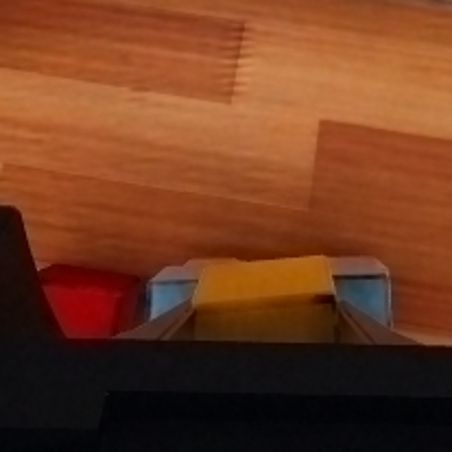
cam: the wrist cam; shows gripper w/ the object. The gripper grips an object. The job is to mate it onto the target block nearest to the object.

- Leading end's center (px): (270, 325)
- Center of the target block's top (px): (269, 344)
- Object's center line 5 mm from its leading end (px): (270, 333)
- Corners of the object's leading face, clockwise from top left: (204, 264), (327, 253), (339, 388), (211, 400)
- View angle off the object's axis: 19°

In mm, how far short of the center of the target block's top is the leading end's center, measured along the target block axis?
Can't tell exactly when looking along the axis: probably 0 to 18 mm. A side view would settle it.
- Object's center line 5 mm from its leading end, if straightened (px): (270, 329)
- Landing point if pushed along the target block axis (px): (270, 321)
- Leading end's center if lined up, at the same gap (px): (268, 348)

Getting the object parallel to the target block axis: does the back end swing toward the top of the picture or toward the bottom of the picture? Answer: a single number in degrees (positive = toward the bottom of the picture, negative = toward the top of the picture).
-8

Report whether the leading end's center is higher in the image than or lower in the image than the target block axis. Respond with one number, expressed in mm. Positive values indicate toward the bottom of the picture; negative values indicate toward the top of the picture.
-4.8
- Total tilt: 8°
